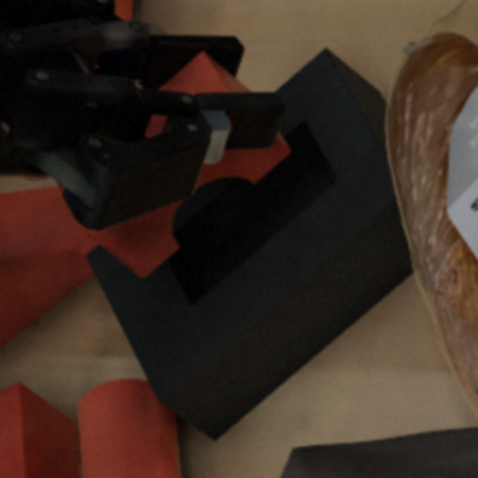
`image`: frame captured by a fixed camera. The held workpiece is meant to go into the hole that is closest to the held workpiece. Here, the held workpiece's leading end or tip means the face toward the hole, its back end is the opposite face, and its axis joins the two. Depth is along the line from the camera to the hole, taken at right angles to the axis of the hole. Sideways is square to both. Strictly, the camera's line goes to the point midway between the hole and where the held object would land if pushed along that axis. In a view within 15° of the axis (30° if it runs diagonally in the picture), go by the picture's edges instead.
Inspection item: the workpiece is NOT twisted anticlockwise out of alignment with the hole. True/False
False

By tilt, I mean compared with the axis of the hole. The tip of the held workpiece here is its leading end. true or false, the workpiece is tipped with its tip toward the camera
false

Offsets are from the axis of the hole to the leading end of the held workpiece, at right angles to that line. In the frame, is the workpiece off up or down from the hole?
down

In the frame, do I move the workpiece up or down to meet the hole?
up
